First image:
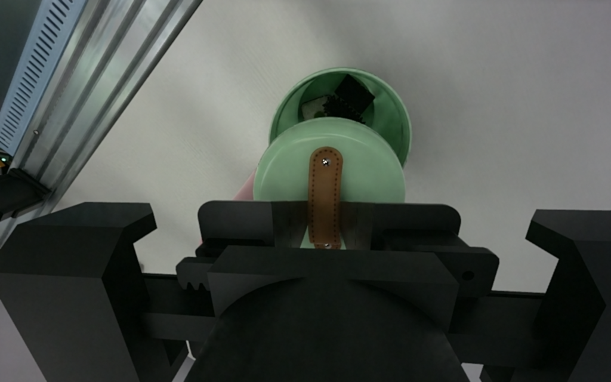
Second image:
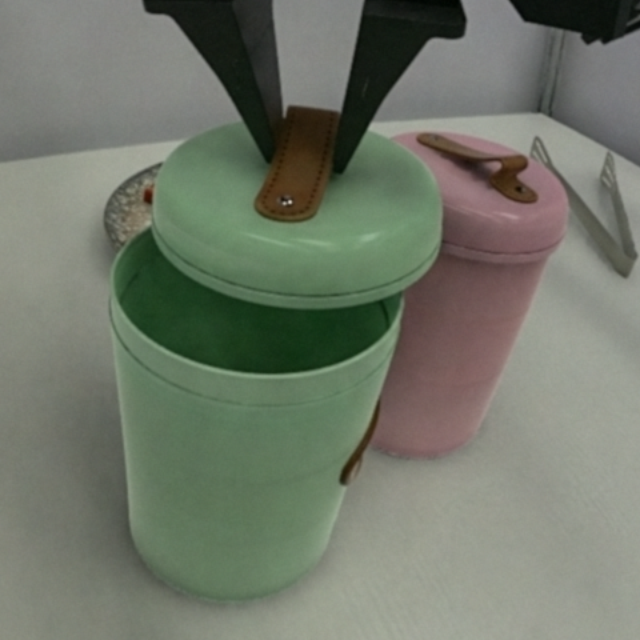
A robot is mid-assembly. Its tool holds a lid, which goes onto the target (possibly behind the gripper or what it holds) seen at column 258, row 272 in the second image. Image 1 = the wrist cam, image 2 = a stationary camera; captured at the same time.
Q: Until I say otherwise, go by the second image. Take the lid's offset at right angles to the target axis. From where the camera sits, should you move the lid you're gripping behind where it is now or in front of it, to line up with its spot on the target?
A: In front
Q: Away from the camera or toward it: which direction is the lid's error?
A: Away from the camera.
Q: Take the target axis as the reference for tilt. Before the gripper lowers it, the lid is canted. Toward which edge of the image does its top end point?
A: Left
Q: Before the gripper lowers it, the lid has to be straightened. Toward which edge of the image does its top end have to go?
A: Right
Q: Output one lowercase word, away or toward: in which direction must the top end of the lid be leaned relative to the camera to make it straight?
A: away
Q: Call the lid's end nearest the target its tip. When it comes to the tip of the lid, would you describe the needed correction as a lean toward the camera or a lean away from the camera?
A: Toward
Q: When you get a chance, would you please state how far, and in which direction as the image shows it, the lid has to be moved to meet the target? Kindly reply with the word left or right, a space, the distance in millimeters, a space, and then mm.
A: left 12 mm
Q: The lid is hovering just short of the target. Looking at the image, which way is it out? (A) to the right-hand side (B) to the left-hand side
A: A
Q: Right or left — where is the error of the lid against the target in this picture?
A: Right
